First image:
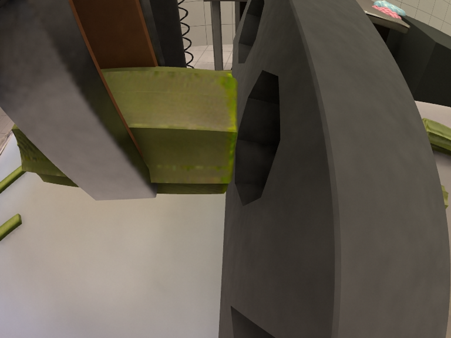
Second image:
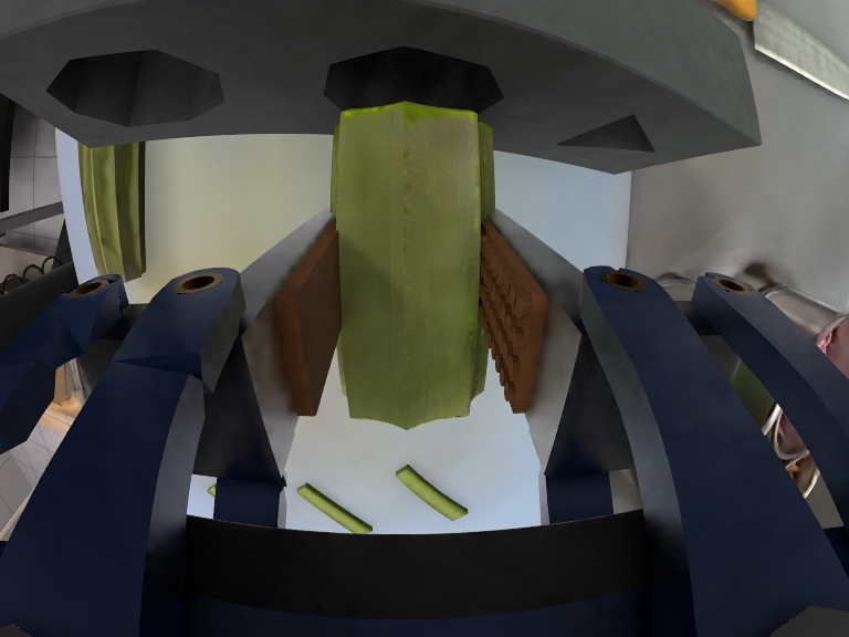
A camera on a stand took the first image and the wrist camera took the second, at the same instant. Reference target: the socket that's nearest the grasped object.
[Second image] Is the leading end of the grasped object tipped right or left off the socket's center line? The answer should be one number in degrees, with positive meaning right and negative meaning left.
0
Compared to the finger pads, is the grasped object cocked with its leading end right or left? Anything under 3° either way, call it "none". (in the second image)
none
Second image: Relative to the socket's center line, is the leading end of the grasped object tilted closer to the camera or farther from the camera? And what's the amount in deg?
closer, 8°
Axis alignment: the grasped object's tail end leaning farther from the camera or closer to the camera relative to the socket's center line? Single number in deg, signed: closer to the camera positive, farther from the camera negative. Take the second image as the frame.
-8
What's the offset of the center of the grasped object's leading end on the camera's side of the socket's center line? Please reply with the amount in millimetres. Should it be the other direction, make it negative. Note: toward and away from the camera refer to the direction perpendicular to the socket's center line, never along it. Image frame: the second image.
0
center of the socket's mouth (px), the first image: (252, 136)
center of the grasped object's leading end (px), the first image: (230, 132)
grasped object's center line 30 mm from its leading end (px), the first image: (138, 128)
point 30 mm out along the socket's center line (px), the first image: (161, 122)
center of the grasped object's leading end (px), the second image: (409, 121)
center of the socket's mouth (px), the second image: (409, 93)
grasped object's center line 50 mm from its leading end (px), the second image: (409, 323)
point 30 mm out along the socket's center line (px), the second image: (408, 210)
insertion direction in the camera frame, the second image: [0.00, -0.99, -0.12]
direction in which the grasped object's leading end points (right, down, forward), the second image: [0.01, -0.97, -0.26]
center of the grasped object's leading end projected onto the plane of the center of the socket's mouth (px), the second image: (409, 93)
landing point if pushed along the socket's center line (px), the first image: (252, 136)
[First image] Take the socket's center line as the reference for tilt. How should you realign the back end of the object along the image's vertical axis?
Tilt it up
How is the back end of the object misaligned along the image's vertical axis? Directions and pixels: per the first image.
Tilted down
